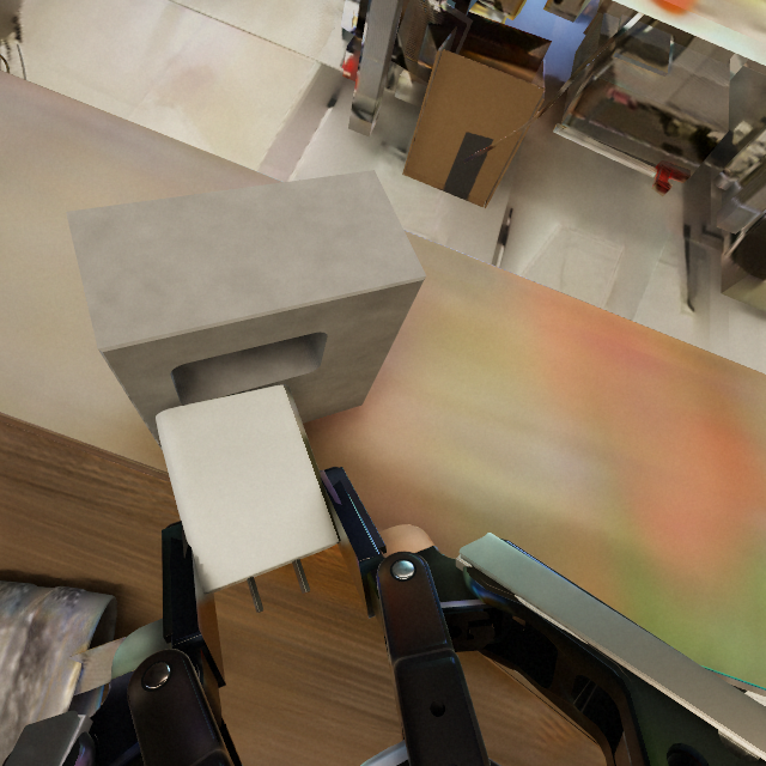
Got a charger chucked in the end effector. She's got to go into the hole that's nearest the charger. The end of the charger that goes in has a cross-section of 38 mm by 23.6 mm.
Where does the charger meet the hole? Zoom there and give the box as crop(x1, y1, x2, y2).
crop(20, 330, 440, 750)
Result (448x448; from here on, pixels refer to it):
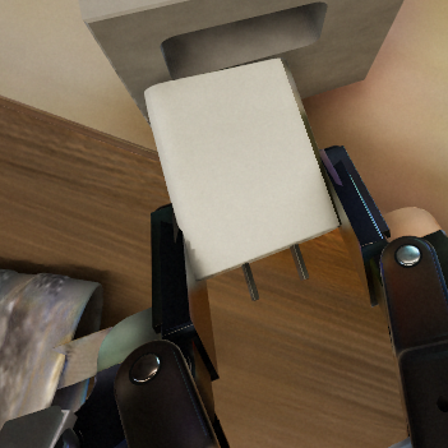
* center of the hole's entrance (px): [248, 41]
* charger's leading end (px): [217, 84]
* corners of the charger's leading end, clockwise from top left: [141, 86], [288, 52], [276, 83], [148, 115]
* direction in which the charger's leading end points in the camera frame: [-0.36, -0.89, 0.28]
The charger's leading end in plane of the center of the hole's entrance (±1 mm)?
yes
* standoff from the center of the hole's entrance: 0 mm
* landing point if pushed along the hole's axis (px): [217, 83]
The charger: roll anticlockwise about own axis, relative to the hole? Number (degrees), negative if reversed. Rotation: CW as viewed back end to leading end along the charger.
-6
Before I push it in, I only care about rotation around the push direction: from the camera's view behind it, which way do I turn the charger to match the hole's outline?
Counterclockwise
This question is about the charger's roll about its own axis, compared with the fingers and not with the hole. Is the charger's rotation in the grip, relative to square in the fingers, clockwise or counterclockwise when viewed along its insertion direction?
Clockwise
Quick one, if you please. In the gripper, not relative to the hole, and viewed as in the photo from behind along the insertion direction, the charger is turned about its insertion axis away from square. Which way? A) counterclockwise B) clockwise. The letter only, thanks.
B
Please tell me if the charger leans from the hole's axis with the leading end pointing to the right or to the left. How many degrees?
0 deg
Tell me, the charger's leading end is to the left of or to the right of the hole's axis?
left
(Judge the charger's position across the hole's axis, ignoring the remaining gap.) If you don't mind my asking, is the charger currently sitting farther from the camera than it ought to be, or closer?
farther
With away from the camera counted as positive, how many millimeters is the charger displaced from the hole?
21 mm
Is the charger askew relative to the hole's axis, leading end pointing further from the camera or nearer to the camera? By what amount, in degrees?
1 deg nearer
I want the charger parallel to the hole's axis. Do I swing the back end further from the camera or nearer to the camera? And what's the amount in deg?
1 deg nearer
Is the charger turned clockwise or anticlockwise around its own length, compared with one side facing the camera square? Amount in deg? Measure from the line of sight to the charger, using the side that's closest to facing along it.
8 deg clockwise
